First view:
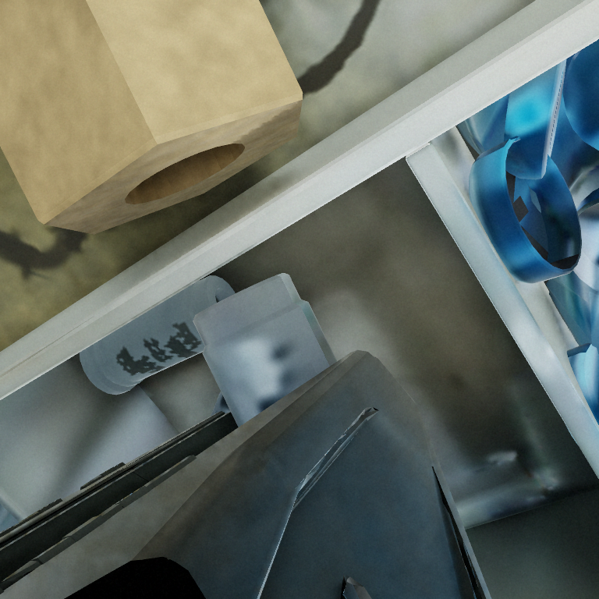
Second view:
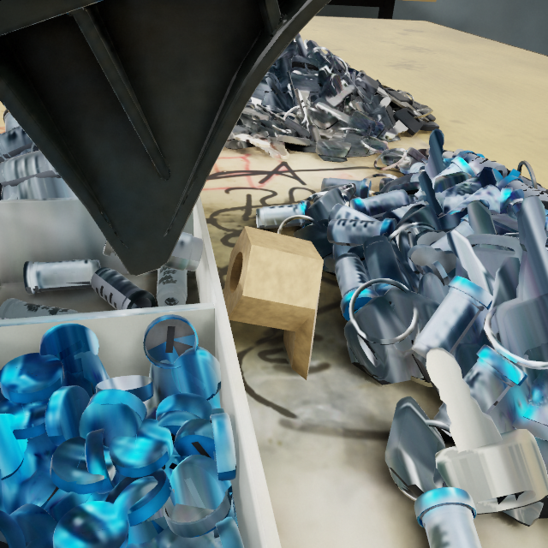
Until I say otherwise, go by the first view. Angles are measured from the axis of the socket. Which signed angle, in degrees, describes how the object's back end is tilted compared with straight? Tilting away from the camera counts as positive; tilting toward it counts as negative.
-3°
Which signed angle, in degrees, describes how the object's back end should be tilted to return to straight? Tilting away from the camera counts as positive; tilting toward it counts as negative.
+3°
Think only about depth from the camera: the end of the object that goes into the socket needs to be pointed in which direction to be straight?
Toward the camera
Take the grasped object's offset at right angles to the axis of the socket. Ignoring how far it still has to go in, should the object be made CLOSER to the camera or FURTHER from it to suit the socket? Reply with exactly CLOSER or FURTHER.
FURTHER
